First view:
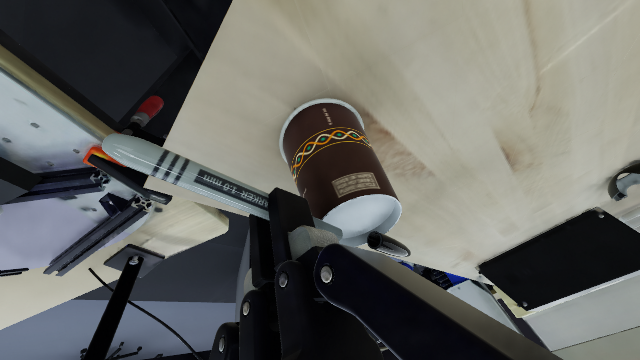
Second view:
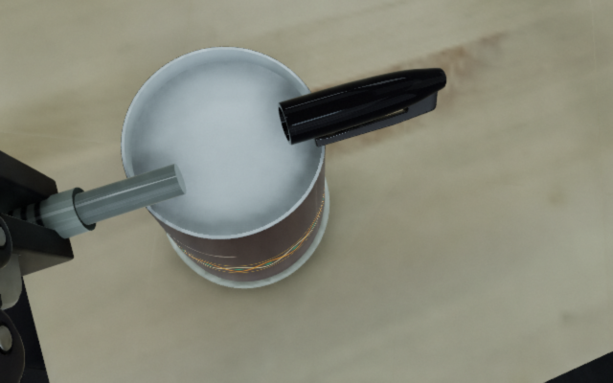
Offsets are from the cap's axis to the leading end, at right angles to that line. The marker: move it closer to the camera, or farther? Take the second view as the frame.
Farther
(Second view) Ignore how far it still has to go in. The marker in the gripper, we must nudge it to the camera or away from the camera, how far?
Away from the camera, 2.7 mm.
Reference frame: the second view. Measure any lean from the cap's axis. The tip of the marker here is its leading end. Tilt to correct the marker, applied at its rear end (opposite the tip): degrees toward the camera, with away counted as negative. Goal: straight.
3°
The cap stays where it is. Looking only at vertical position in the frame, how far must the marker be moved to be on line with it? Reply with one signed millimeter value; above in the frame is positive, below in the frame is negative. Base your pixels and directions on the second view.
+6.3 mm
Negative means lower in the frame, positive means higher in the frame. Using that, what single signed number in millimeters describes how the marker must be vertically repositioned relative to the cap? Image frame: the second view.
+6.3 mm
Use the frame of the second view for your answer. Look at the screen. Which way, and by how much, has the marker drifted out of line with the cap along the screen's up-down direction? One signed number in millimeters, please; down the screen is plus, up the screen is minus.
+6.3 mm
